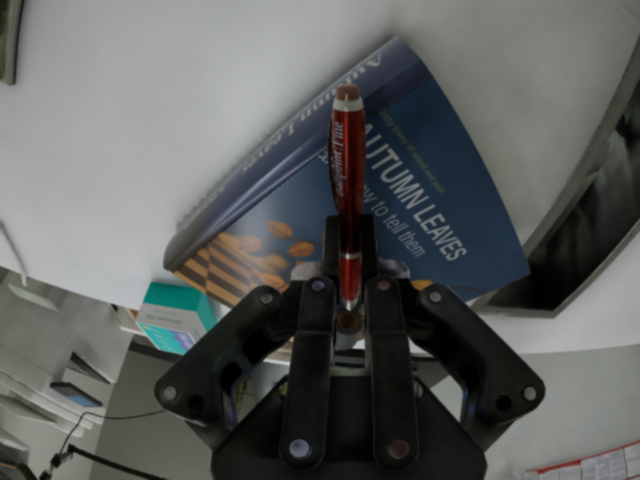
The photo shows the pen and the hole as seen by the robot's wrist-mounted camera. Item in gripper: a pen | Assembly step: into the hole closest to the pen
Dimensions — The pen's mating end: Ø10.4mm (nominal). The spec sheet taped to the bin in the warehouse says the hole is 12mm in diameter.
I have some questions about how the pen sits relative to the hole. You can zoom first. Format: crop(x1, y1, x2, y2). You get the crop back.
crop(300, 260, 400, 360)
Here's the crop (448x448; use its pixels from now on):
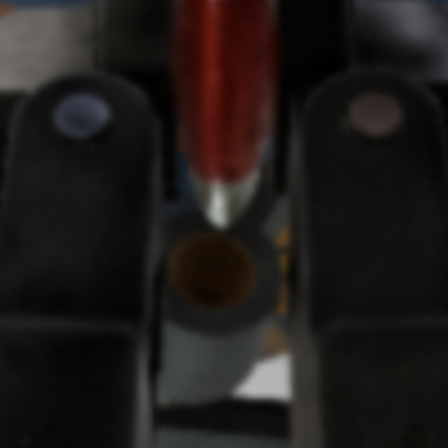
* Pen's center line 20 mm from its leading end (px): (223, 132)
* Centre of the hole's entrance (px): (212, 270)
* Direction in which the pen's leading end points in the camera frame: [0.07, 0.71, 0.70]
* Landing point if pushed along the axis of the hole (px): (212, 255)
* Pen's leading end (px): (223, 216)
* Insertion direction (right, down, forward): [-0.06, 0.69, 0.72]
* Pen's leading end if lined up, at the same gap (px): (222, 232)
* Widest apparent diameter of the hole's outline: 81 px
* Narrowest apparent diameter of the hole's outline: 68 px
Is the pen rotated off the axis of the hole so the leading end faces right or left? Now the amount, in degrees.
8° right
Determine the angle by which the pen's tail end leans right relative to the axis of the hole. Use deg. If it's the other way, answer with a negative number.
-8
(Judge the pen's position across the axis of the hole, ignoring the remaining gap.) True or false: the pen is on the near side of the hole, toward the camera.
False
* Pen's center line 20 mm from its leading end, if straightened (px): (244, 136)
